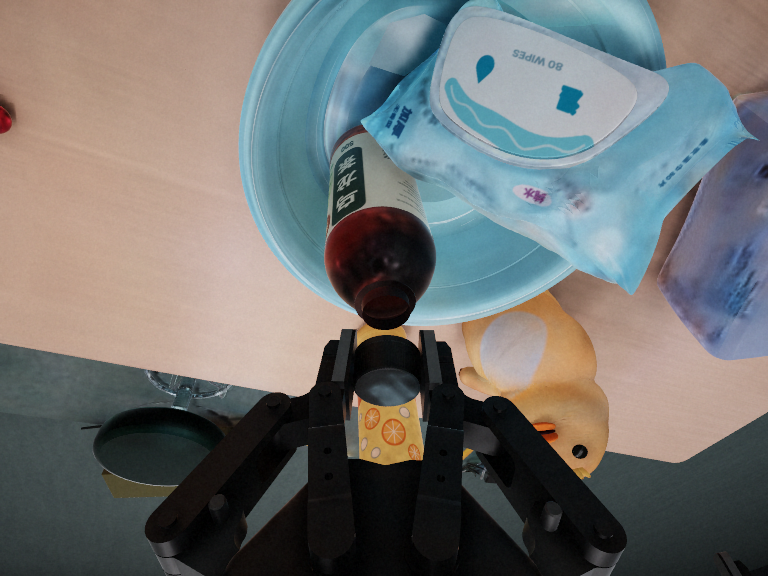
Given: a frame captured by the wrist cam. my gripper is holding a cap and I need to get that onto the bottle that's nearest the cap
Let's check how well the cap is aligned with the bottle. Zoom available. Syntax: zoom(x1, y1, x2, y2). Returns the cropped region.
zoom(290, 240, 450, 400)
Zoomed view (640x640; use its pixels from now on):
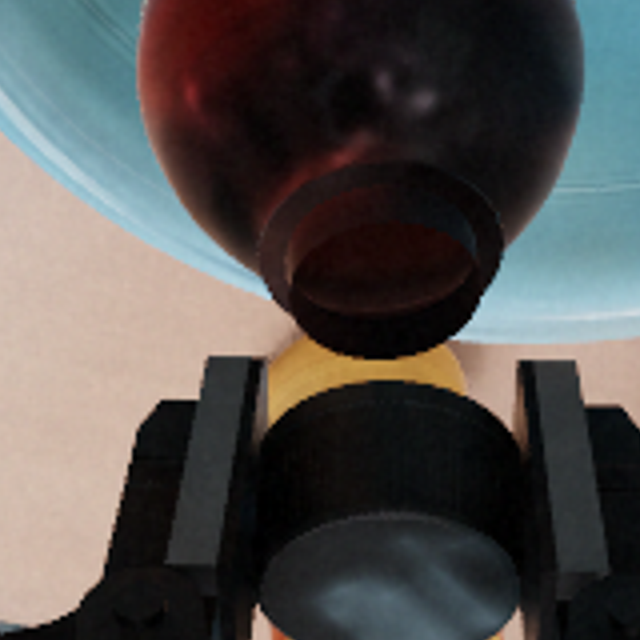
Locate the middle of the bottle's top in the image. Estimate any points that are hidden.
(381, 256)
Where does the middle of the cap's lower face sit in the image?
(389, 467)
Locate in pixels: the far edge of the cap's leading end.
(399, 548)
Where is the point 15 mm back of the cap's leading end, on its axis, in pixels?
(388, 575)
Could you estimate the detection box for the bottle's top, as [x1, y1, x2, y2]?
[258, 162, 503, 342]
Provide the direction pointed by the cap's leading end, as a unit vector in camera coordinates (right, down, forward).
[0.02, -0.67, 0.75]
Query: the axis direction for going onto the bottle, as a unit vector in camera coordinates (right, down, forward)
[-0.08, -0.66, 0.75]
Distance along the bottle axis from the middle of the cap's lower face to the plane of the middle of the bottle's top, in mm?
33.7 mm
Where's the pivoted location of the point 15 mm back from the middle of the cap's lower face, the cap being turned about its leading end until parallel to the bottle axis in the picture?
(401, 574)
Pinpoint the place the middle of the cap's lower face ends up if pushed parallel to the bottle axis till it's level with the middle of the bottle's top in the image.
(367, 266)
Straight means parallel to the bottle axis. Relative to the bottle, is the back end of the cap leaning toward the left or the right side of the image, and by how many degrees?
Toward the left side, 5 degrees
